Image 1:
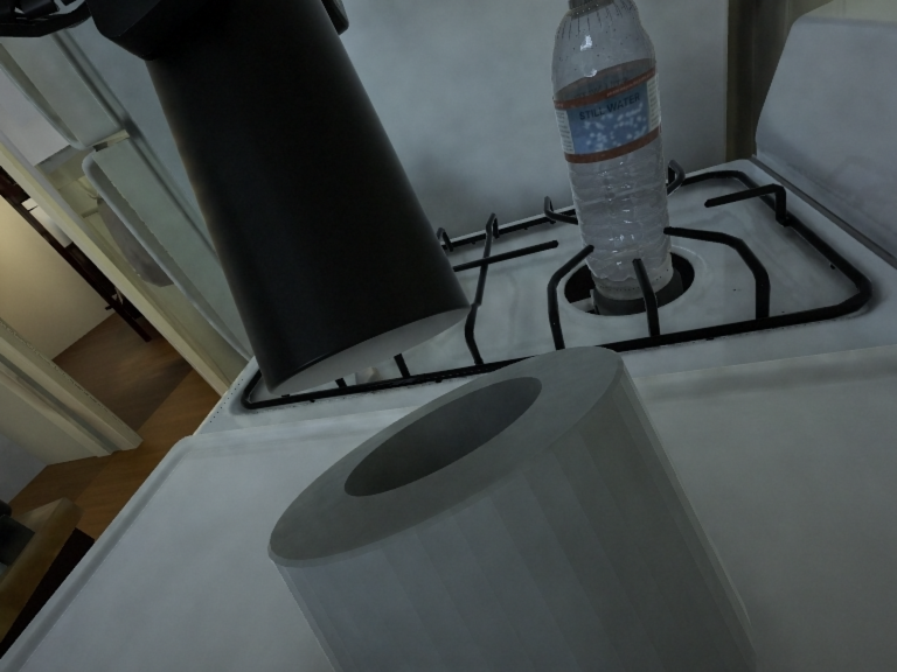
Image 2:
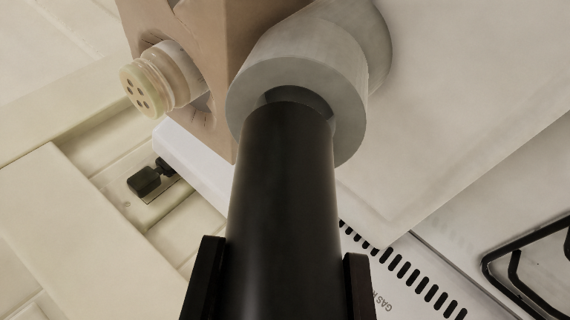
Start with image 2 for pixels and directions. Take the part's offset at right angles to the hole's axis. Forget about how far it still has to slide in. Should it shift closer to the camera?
No
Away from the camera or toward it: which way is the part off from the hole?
toward
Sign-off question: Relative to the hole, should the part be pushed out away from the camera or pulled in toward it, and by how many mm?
Out away from the camera, 5 mm
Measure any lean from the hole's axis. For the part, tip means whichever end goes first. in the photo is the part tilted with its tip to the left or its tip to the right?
left
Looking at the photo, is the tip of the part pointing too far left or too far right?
It's pointing too far left.
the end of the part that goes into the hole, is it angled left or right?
left
